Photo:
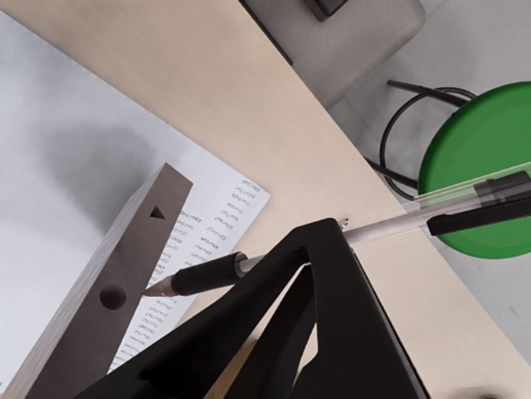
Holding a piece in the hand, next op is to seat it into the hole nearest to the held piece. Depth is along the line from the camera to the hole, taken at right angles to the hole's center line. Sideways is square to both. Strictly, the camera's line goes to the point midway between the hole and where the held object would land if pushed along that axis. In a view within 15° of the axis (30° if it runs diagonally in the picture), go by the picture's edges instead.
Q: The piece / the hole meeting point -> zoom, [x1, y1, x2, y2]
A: [70, 220, 200, 350]
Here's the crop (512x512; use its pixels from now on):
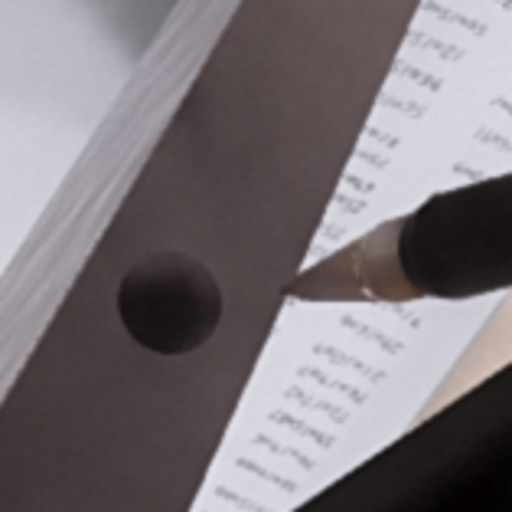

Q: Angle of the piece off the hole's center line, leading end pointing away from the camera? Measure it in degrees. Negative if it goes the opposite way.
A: -3

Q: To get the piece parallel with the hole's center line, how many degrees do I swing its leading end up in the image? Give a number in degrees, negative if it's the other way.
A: -13

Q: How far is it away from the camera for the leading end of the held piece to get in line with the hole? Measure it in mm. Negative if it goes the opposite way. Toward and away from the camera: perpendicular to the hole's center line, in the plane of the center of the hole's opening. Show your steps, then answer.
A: Leading end at (282,292), hole at (171,301)
Gap along the axis ≈ 10.0 mm
Pushed straight in, it lands at (236,324)
Its miss has a component of 40.9 px away from the camera
Scale that way ≈ 8.73 px/mm
Offset = 40.9 / 8.73 = 4.7 mm
=> -4.7
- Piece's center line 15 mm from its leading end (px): (381,265)
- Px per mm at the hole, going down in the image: 9.3
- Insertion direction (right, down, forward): [-0.70, 0.49, 0.52]
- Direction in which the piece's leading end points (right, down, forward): [-0.83, 0.31, 0.47]
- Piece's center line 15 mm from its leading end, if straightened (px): (359,240)
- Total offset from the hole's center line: 7.7 mm
